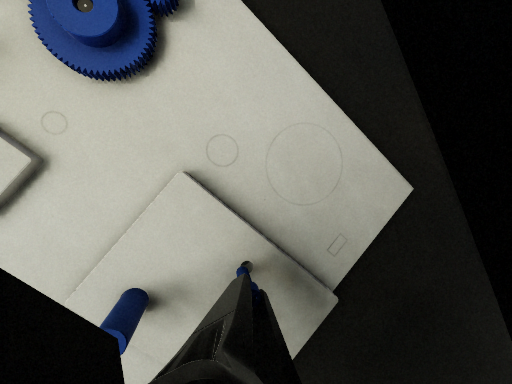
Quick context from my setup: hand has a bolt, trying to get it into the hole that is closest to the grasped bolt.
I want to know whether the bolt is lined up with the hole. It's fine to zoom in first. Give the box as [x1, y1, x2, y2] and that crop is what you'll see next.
[170, 220, 270, 320]
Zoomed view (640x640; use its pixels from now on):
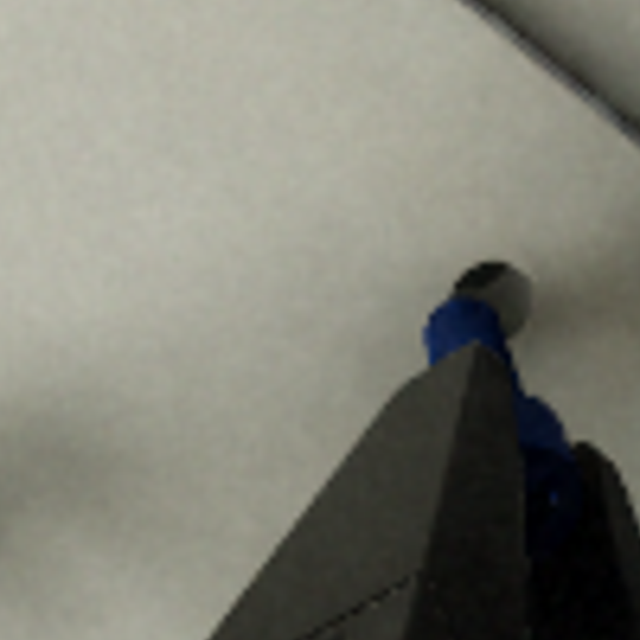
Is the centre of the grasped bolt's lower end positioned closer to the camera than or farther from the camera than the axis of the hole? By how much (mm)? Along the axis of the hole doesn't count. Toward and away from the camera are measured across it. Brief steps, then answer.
Leading end at (461, 328), hole at (491, 303)
Gap along the axis ≈ 2.1 mm
Pushed straight in, it lands at (458, 319)
Its miss has a component of 3.2 px farther from the camera
Scale that way ≈ 8.84 px/mm
Offset = 3.2 / 8.84 = 0.4 mm
=> 0.4 mm farther
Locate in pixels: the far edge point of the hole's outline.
(504, 341)
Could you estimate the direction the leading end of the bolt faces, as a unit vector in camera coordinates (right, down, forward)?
[-0.22, -0.20, 0.95]
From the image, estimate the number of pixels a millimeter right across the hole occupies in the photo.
9.5
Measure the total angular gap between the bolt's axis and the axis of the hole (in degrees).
6
